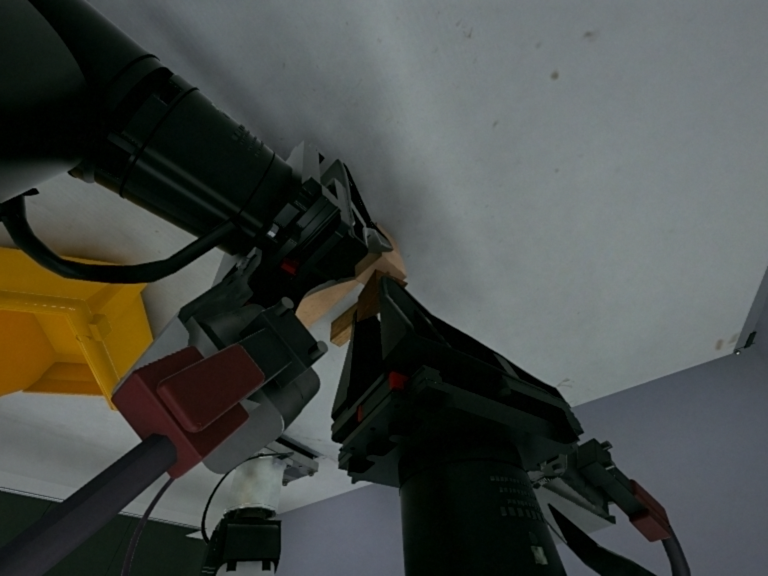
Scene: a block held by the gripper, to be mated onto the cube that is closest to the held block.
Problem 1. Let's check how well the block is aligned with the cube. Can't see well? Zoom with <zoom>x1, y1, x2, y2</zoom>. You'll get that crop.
<zoom>340, 230, 450, 340</zoom>
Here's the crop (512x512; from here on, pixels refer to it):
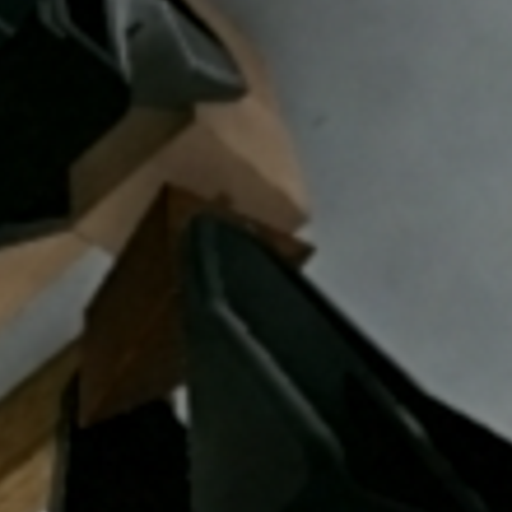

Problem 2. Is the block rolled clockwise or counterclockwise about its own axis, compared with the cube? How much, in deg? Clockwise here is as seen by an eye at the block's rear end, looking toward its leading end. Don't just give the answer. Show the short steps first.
Across its leading end, its midline runs from (121, 246) to (270, 307)
Matched to the cube, that would run from (137, 228) to (254, 323)
So it's rolled about 18° counterclockwise
So: 18 degrees counterclockwise

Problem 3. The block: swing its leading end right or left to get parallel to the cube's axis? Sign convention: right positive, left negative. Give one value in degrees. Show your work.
Leading end at (197, 277)
10 mm back along its center line: (200, 316)
If it were straight, that would be at (203, 316)
The difference has a component of 3.3 px left
At about 6.39 px/mm, that's 3.3 / 6.39 = 0.5 mm
Its rear end leans asin(0.5 / 10) = 3° that way, so its leading end points right
So: -3

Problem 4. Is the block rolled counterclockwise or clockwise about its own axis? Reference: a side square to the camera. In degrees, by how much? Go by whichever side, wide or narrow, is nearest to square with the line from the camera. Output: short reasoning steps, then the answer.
Across its leading end, its midline runs from (121, 246) to (270, 307)
Square to the camera, that would run from (112, 283) to (282, 271)
So it's rolled about 32° clockwise
So: 32 degrees clockwise

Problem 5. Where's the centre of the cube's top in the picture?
(193, 224)

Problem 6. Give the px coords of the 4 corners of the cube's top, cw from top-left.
(69, 229), (198, 117), (316, 220), (190, 320)

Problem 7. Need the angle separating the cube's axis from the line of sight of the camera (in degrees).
36

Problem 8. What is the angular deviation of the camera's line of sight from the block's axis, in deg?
38

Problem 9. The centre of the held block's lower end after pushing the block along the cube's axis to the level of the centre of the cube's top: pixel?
(189, 224)
